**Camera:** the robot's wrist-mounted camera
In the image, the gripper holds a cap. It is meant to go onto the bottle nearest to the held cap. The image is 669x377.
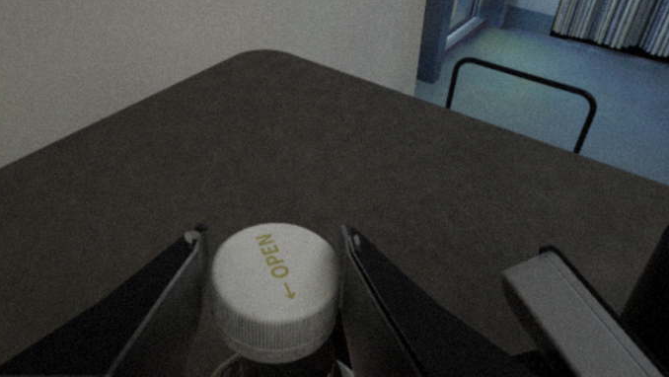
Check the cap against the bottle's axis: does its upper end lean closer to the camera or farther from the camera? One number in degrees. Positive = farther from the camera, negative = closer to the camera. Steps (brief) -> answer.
If it were straight, the cap would be seen about 38° from end-on
It's seen about 38° from end-on
Its upper end leans 38 - 38 = 0°
Answer: 0
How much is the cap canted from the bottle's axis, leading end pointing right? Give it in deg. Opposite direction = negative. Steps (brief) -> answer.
Leading end at [275, 308]
10 mm back along its center line: [275, 280]
If it were straight, that would be at [275, 280]
The difference has a component of 0.3 px left
At about 4.32 px/mm, that's 0.3 / 4.32 = 0.1 mm
Its upper end leans asin(0.1 / 10) = 1° that way, so its leading end points right
Answer: 1
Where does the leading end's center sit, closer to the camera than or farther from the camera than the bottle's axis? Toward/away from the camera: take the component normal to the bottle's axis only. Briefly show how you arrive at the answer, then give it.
Leading end at [275, 308], bottle at [287, 351]
Gap along the axis ≈ 14.6 mm
Pushed straight on, it lands at [274, 344]
Its miss has a component of 7.0 px farther from the camera
Scale that way ≈ 3.42 px/mm
Offset = 7.0 / 3.42 = 2.0 mm
Answer: farther
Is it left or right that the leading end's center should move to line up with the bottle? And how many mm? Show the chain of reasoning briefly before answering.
Leading end at [275, 308], bottle at [287, 351]
Gap along the axis ≈ 14.6 mm
Pushed straight on, it lands at [274, 344]
Its miss has a component of 13.0 px left
Scale that way ≈ 3.87 px/mm
Offset = 13.0 / 3.87 = 3.4 mm
Answer: right, 3.4 mm
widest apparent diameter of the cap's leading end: 123 px
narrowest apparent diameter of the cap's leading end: 102 px
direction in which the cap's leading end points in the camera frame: [-0.02, 0.80, 0.60]
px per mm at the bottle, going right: 3.9
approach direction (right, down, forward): [-0.03, 0.80, 0.60]
